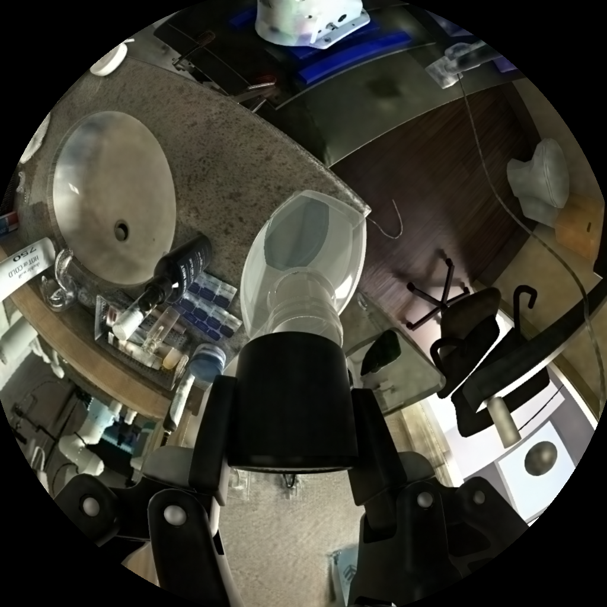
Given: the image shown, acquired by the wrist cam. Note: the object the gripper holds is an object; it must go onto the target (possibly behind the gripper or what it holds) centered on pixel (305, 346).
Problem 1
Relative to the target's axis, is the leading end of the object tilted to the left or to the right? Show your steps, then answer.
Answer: Leading end at (292, 364)
30 mm back along its center line: (291, 440)
If it were straight, that would be at (294, 434)
The difference has a component of 3.7 px to the left
At about 3.24 px/mm, that's 3.7 / 3.24 = 1.1 mm
Its rear end leans asin(1.1 / 30) = 2° that way, so its leading end points to the right
=> right
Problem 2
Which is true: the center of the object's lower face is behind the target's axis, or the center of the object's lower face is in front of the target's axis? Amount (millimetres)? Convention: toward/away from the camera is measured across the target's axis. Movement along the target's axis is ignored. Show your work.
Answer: Leading end at (292, 364), target at (305, 346)
Gap along the axis ≈ 13.5 mm
Pushed straight on, it lands at (291, 341)
Its miss has a component of 5.4 px toward the viewer
Scale that way ≈ 1.7 px/mm
Offset = 5.4 / 1.7 = 3.2 mm
=> in front, 3.2 mm
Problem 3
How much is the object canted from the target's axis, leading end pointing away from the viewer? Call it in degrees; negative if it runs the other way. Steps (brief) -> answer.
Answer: Leading end at (292, 364)
30 mm back along its center line: (291, 440)
If it were straight, that would be at (294, 434)
The difference has a component of 8.2 px away from the viewer
At about 1.27 px/mm, that's 8.2 / 1.27 = 6.5 mm
Its rear end leans asin(6.5 / 30) = 13° that way, so its leading end points toward the viewer
=> -13
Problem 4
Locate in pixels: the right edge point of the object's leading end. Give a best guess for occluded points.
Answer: (345, 361)
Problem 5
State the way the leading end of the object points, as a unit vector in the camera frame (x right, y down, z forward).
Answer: [-0.02, -0.68, 0.73]
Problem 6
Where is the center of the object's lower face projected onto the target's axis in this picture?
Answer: (307, 368)
